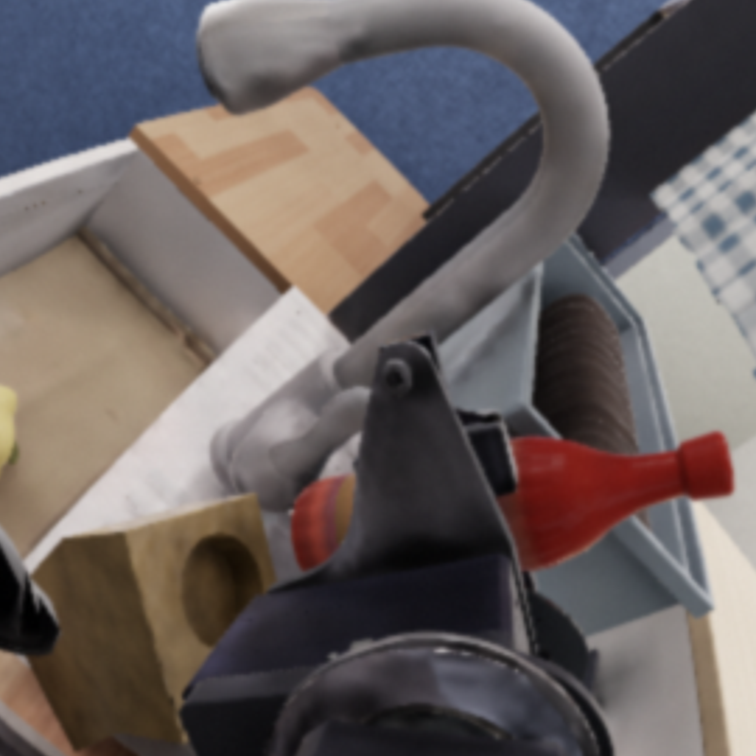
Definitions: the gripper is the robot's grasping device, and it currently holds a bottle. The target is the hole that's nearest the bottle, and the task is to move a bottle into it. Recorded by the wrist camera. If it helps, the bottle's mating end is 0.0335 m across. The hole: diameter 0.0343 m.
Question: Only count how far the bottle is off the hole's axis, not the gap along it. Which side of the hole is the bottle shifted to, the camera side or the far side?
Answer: The far side, 15.8 mm.

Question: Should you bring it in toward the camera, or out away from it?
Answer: In toward the camera

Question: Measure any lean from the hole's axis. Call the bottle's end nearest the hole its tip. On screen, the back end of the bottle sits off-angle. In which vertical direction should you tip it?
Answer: Down

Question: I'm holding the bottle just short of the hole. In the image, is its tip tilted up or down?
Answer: Down

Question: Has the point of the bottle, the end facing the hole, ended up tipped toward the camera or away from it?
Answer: Toward the camera

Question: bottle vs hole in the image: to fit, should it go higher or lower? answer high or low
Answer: low
